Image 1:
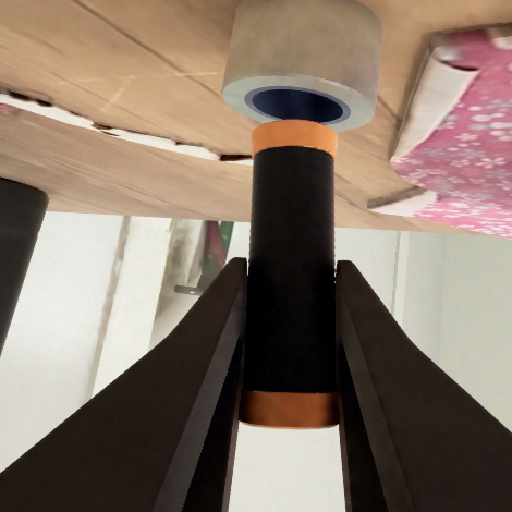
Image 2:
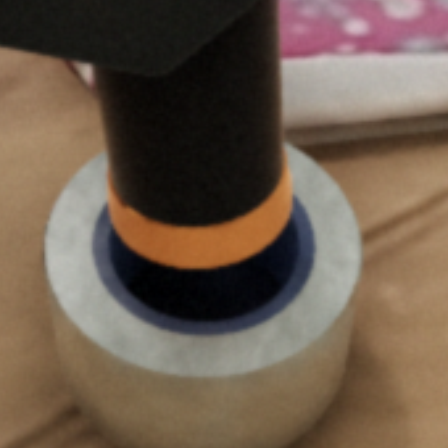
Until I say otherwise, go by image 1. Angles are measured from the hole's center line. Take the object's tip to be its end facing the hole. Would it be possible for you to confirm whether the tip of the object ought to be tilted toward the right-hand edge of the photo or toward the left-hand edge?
It ought to be tilted toward the right-hand edge.
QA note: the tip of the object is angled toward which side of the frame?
Left
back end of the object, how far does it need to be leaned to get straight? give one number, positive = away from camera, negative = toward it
+4°
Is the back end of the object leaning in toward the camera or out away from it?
toward
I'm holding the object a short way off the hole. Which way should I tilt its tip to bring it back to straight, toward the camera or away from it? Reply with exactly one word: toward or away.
toward
